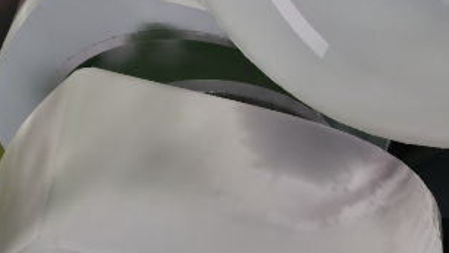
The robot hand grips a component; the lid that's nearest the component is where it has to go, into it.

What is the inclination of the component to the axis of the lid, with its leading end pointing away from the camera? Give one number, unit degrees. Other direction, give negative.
3
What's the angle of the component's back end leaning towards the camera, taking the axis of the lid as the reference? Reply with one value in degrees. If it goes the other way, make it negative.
3
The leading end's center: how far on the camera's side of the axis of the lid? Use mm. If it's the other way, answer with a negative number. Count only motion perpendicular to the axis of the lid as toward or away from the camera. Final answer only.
0.6
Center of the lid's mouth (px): [185, 135]
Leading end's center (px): [215, 172]
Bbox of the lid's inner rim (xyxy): [50, 40, 323, 211]
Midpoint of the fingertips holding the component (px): [208, 248]
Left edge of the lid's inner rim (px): [50, 121]
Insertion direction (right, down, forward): [0.08, -0.67, 0.73]
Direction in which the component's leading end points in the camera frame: [0.08, -0.63, 0.77]
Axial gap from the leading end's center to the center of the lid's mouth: 6.1 mm
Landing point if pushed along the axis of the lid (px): [218, 136]
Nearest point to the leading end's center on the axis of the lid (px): [181, 172]
